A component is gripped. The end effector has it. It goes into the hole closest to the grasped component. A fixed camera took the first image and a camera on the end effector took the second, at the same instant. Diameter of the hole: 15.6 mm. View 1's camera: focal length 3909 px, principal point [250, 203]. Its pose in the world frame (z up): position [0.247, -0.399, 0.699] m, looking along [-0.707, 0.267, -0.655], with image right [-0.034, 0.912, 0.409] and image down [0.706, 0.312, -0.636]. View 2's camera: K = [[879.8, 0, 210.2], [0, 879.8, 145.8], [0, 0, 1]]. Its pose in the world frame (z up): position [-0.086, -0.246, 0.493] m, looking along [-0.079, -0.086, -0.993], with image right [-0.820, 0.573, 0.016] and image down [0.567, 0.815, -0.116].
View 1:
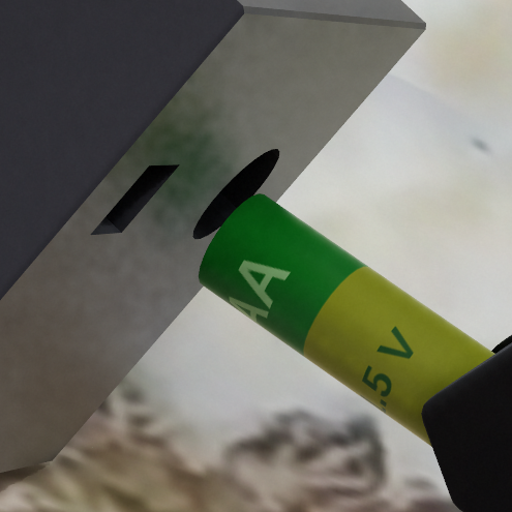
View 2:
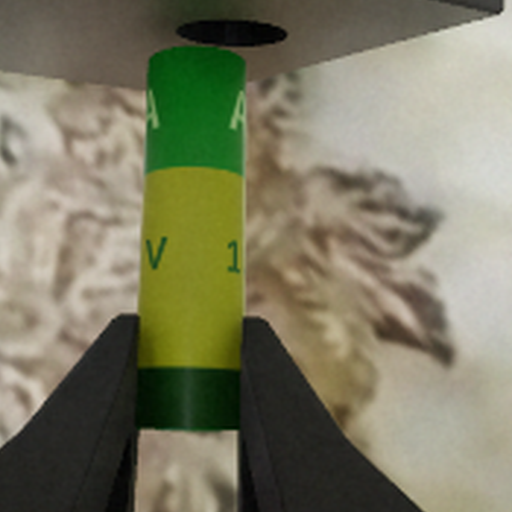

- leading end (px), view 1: [224, 233]
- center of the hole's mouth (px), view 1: [236, 194]
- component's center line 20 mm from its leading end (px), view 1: [348, 320]
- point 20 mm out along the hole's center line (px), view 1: [347, 300]
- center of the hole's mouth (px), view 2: [231, 33]
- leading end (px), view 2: [197, 56]
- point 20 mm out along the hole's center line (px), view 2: [226, 176]
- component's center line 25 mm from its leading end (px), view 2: [193, 229]
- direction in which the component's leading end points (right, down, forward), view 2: [0.02, -0.95, 0.30]
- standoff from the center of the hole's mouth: 3 mm
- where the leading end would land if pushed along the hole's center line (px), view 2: [198, 36]
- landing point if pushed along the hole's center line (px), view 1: [208, 218]

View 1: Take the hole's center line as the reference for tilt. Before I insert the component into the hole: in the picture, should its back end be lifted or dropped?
Dropped

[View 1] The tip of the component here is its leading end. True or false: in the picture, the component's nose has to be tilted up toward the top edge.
True

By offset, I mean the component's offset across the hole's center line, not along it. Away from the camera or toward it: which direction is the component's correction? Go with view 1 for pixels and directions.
Away from the camera.

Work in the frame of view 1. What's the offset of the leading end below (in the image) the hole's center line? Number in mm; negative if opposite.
5

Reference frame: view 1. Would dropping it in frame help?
No

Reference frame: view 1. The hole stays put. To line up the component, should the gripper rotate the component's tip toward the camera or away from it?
Rotate the tip 7° toward the camera.
